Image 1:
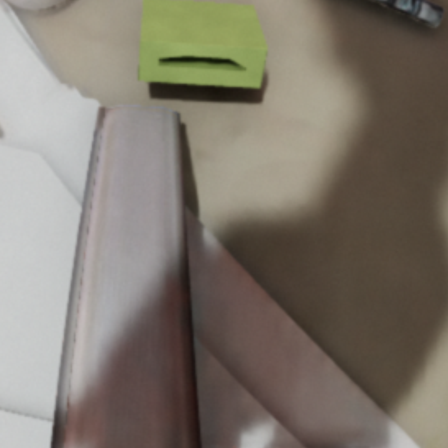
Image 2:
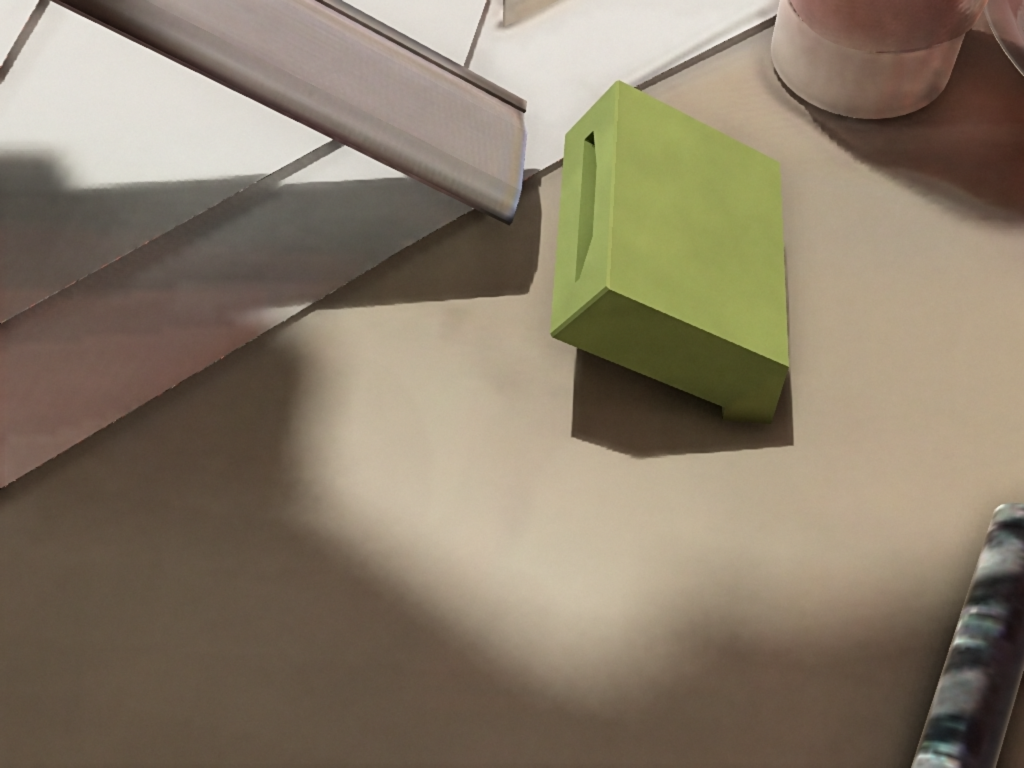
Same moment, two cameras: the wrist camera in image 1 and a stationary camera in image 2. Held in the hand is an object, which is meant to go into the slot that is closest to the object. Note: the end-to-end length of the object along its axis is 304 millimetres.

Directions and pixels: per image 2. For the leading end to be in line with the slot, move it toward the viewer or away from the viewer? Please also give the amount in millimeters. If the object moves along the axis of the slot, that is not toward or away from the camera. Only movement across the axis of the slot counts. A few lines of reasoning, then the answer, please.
Image 2: leading end at (520, 160), slot at (587, 201)
Image 1: leading end at (139, 109), slot at (203, 62)
Let g be the gap along the axis, d the offset away from image 2's camera, and s the offset downward in image 2
s ≈ -1.7 mm
In image 2 it looks 15.2 mm out along the axis: 0.92 g + 0.4 d = 15.2
In image 1 it looks -26.1 mm across the axis (right is positive): -0.84 d + 0.54 s = -26.1
Solving: g = 3.5 mm, d = 30.0 mm
Answer: Toward, 30.0 mm
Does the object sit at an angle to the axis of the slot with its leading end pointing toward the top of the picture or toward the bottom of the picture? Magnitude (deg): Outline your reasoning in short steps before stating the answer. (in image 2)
Leading end at (520, 160)
50 mm back along its center line: (289, 39)
If it were straight, that would be at (282, 49)
The difference has a component of 11.3 px toward the top of the picture
At about 5.67 px/mm, that's 11.3 / 5.67 = 2.0 mm
Its tail end leans asin(2.0 / 50) = 2° that way, so its leading end points toward the bottom of the picture
Answer: Down, 2°
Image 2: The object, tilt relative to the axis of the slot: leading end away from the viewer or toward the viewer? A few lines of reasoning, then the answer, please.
Leading end at (520, 160)
50 mm back along its center line: (289, 39)
If it were straight, that would be at (282, 49)
The difference has a component of 1.6 px toward the viewer
At about 0.88 px/mm, that's 1.6 / 0.88 = 1.8 mm
Its tail end leans asin(1.8 / 50) = 2° that way, so its leading end points away from the viewer
Answer: Away
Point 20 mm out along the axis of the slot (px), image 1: (206, 92)
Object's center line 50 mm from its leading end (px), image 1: (134, 196)
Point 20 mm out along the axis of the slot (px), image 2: (488, 155)
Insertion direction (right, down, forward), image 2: [0.86, 0.33, 0.40]
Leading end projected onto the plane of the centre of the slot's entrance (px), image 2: (536, 167)
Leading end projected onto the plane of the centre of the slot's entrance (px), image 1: (139, 103)
